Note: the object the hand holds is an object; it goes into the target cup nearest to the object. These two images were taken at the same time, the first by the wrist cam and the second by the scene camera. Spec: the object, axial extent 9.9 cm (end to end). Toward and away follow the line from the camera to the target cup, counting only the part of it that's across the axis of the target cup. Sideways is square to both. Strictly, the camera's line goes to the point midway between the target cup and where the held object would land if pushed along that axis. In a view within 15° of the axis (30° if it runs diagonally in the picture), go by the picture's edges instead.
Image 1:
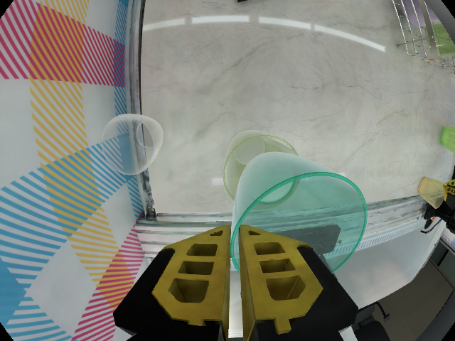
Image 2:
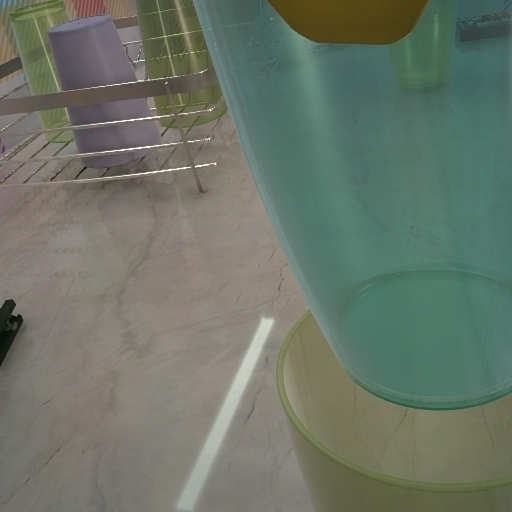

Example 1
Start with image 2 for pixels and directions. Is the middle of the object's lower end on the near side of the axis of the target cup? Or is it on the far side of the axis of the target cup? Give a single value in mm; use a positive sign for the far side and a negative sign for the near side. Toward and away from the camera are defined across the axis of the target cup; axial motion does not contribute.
4.5
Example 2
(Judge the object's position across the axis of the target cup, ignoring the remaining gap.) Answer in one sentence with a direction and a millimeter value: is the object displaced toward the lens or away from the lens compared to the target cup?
It is displaced 4.5 mm away from the lens.
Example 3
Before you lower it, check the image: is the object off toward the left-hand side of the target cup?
No
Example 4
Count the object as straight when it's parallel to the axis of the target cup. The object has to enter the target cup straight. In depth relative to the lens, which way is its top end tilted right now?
Toward the lens
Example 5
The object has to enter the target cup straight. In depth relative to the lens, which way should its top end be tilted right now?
Away from the lens
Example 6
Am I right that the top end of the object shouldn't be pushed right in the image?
No
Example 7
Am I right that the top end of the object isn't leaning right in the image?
Yes
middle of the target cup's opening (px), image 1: (264,175)
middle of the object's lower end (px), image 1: (269,178)
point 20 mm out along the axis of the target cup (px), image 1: (268,184)
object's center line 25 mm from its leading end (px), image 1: (275,188)
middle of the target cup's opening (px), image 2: (427,355)
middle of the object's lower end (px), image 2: (434,335)
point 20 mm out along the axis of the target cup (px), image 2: (425,293)
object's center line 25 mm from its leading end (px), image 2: (427,257)
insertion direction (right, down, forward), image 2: [0.18, 0.84, 0.51]
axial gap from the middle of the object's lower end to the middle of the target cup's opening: 2.9 mm
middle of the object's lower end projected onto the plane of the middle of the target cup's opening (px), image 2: (435,343)
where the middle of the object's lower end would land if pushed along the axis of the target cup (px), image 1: (268,177)
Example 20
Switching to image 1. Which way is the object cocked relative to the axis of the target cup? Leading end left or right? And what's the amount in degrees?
right, 0.3°
